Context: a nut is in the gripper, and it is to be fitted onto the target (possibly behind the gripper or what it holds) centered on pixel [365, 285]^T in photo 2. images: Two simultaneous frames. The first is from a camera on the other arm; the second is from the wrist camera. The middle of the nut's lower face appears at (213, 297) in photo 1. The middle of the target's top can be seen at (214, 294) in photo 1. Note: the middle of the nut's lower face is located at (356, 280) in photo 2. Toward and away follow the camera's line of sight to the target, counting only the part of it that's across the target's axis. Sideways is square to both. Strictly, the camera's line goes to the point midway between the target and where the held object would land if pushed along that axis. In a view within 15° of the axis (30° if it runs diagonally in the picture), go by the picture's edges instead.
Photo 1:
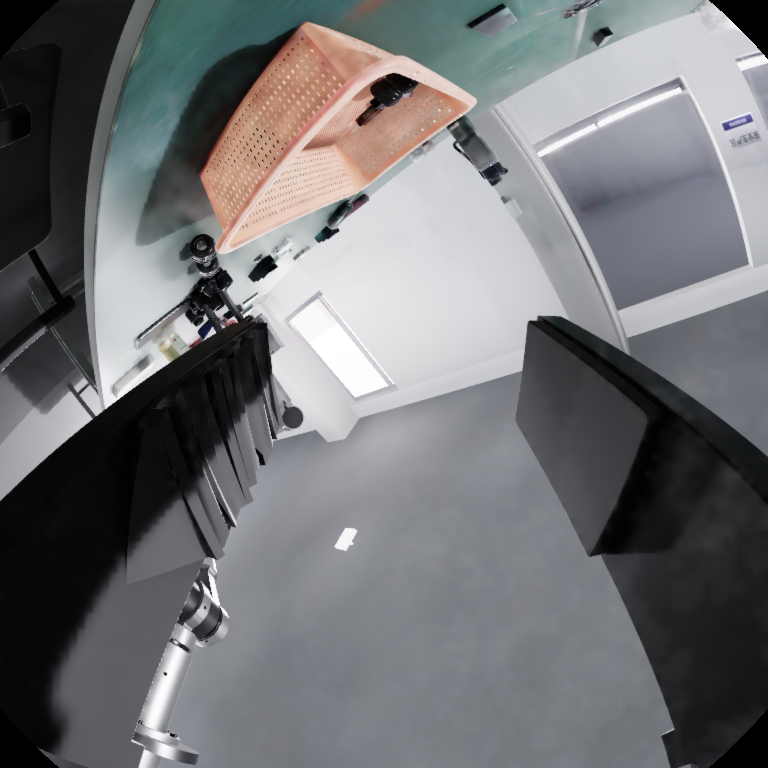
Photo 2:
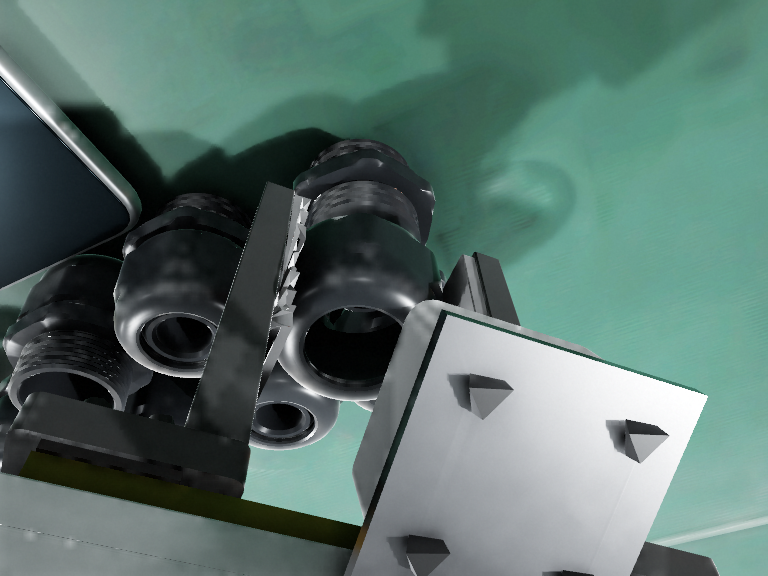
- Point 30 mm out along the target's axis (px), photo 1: (223, 304)
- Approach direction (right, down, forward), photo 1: [-0.60, -0.73, -0.32]
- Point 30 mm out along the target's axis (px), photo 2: (370, 376)
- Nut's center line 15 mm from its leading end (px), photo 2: (356, 317)
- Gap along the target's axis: 5.2 mm
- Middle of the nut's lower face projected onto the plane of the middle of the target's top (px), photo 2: (355, 266)
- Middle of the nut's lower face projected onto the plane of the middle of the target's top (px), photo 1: (212, 295)
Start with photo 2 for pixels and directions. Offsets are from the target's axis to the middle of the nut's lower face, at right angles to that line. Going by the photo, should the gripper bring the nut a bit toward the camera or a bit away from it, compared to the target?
A bit away from the camera, 7.2 mm.
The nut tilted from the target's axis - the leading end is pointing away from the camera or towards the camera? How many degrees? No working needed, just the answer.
9 degrees away
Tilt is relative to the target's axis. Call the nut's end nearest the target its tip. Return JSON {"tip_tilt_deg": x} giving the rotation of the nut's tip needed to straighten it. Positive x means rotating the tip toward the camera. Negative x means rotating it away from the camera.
{"tip_tilt_deg": 9}
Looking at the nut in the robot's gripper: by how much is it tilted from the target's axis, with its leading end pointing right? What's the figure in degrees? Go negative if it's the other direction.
1
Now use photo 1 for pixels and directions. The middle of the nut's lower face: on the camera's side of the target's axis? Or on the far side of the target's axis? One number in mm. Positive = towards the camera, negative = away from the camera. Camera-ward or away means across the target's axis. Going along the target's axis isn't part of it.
4.4
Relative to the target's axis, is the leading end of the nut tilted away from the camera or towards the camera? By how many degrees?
6 degrees away
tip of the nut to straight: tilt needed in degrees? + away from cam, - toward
-6°
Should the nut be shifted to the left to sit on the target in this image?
No
